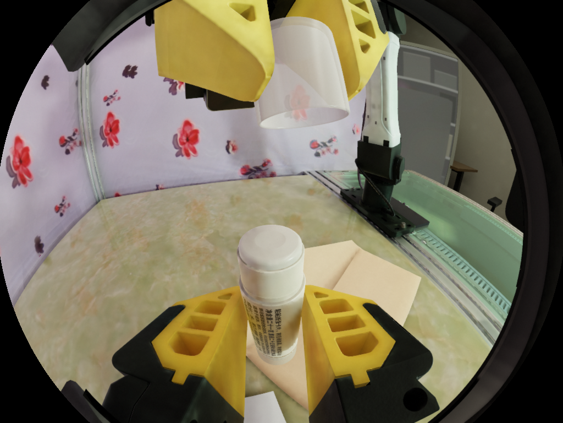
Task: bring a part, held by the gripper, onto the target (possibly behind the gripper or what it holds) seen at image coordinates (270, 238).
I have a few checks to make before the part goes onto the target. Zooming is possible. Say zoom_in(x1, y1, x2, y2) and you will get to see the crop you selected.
zoom_in(150, 0, 470, 320)
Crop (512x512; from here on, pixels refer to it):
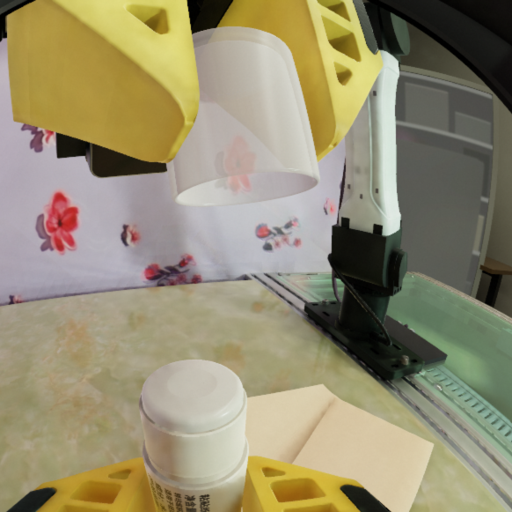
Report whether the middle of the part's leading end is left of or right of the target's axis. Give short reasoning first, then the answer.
Leading end at (246, 191), target at (192, 382)
Gap along the axis ≈ 35.8 mm
Pushed straight on, it lands at (237, 371)
Its miss has a component of 44.6 px right
Scale that way ≈ 4.88 px/mm
Offset = 44.6 / 4.88 = 9.1 mm
=> Right
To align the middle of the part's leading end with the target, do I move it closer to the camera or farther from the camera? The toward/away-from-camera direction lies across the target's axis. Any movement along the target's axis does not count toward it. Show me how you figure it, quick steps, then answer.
Leading end at (246, 191), target at (192, 382)
Gap along the axis ≈ 35.8 mm
Pushed straight on, it lands at (237, 371)
Its miss has a component of 12.1 px farther from the camera
Scale that way ≈ 2.78 px/mm
Offset = 12.1 / 2.78 = 4.4 mm
=> Closer
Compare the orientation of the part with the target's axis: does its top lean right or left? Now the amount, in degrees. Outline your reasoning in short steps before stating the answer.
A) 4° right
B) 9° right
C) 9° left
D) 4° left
Leading end at (246, 191)
20 mm back along its center line: (228, 92)
If it were straight, that would be at (248, 82)
The difference has a component of 18.2 px left
At about 5.78 px/mm, that's 18.2 / 5.78 = 3.1 mm
Its top leans asin(3.1 / 20) = 9° that way, so its leading end points right
=> C
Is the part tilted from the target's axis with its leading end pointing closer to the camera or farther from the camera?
Closer
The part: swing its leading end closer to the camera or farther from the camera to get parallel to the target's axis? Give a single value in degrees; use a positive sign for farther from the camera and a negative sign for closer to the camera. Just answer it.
14
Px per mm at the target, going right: 5.0
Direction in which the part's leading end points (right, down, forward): [0.14, 0.96, 0.24]
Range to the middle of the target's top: 6.3 cm
